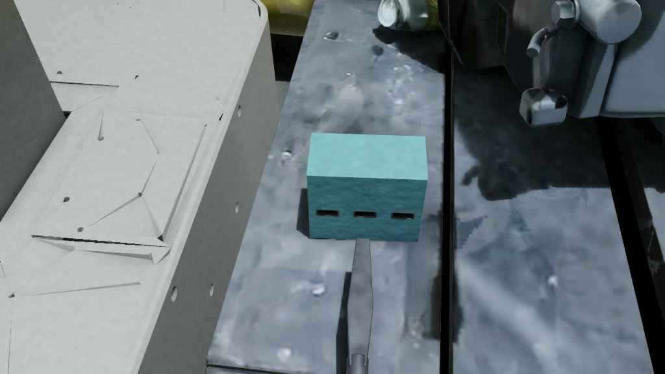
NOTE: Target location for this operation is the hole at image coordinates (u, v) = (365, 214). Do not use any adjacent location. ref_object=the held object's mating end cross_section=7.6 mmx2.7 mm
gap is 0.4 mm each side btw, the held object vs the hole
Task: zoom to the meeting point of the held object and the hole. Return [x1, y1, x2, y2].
[280, 140, 440, 300]
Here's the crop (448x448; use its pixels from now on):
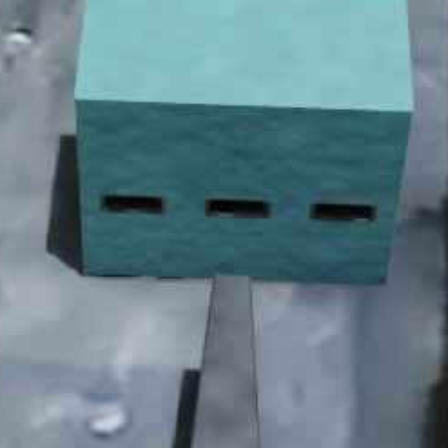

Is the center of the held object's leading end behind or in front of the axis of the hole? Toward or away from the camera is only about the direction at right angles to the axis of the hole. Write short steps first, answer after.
Leading end at [232, 276], hole at [237, 208]
Gap along the axis ≈ 19.3 mm
Pushed straight in, it lands at [235, 168]
Its miss has a component of 39.8 px toward the viewer
Scale that way ≈ 4.63 px/mm
Offset = 39.8 / 4.63 = 8.6 mm
So: In front

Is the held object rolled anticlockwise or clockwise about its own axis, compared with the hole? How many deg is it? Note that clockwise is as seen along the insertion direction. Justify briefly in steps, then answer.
Across its leading end, its midline runs from [212, 275] to [251, 277]
Matched to the hole, that would run from [212, 275] to [251, 276]
So it's rolled about 0°
So: 0°

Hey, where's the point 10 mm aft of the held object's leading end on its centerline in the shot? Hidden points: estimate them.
[229, 337]

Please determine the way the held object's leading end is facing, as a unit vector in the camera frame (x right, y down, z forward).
[0.07, -0.74, 0.67]

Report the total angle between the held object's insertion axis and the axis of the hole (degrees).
2
